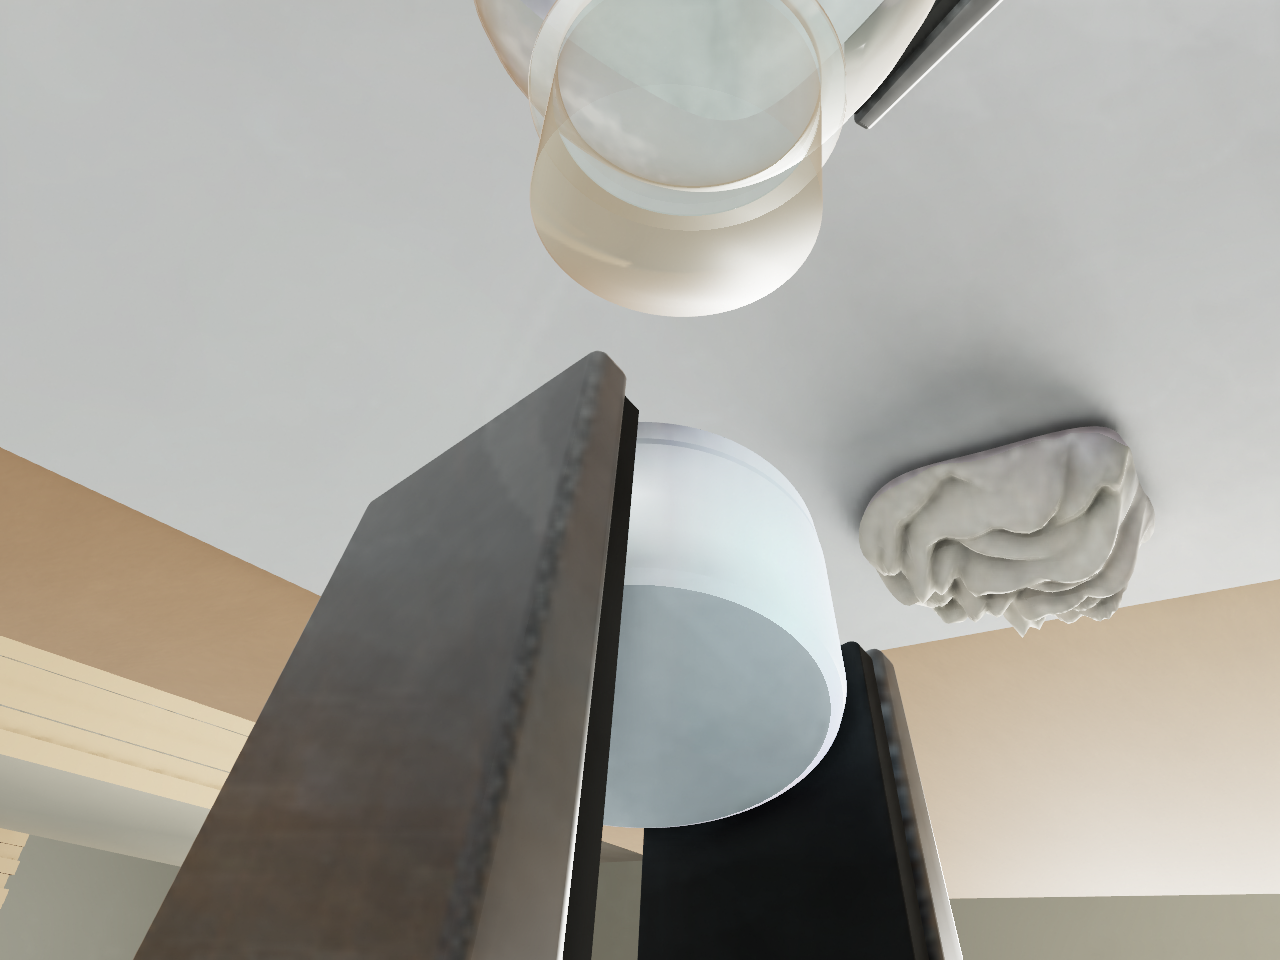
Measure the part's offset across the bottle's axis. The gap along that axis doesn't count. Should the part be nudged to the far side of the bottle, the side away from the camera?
No
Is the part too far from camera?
Yes
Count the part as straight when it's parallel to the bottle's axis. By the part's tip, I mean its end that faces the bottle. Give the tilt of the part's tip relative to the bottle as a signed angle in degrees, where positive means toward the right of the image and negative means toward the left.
-3°
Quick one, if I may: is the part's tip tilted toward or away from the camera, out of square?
Away
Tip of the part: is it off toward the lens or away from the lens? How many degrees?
Away from the lens, 20°
